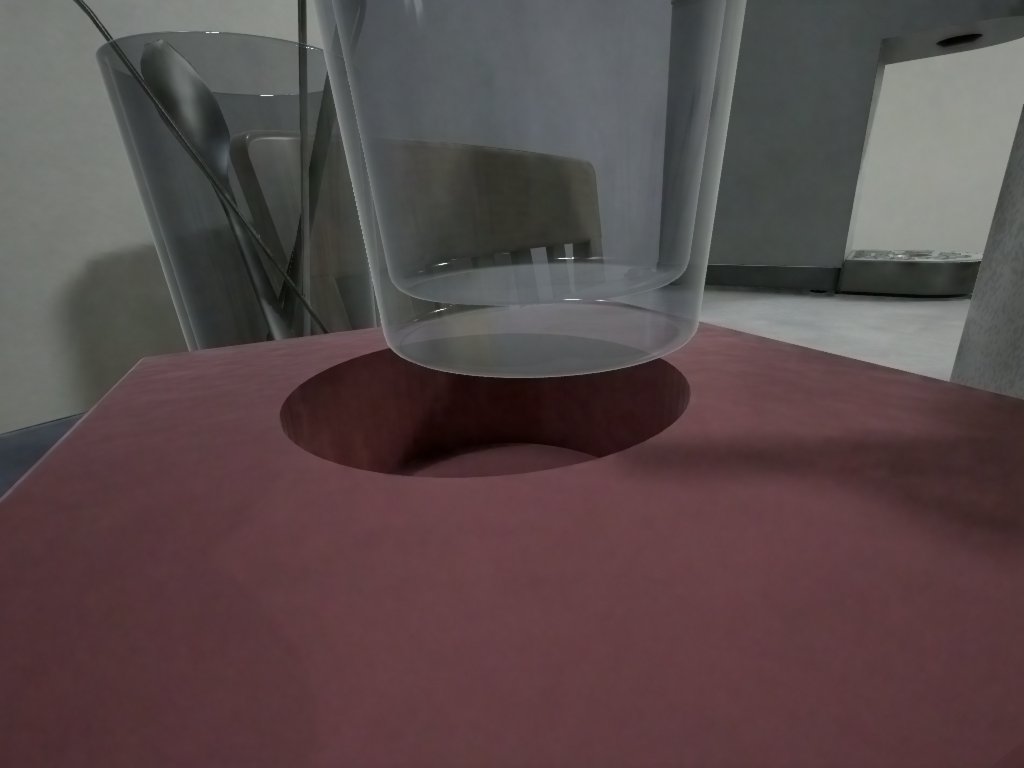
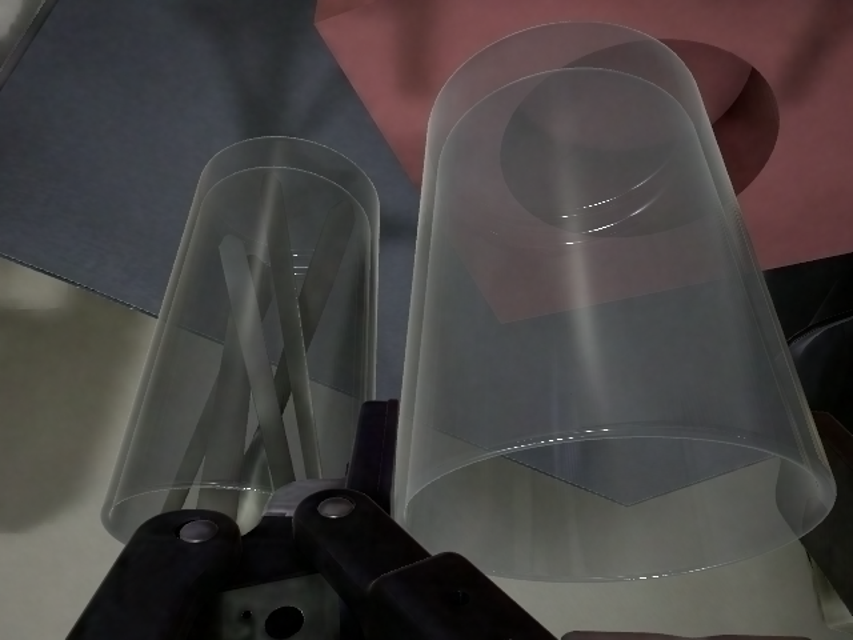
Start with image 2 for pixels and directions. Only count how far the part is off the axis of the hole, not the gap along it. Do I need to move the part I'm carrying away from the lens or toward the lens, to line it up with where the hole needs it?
I need to move it away from the lens.
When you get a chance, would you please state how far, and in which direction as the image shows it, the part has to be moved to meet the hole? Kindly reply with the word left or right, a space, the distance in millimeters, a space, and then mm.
right 17.1 mm
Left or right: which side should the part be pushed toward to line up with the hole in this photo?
right
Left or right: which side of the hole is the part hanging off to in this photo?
left
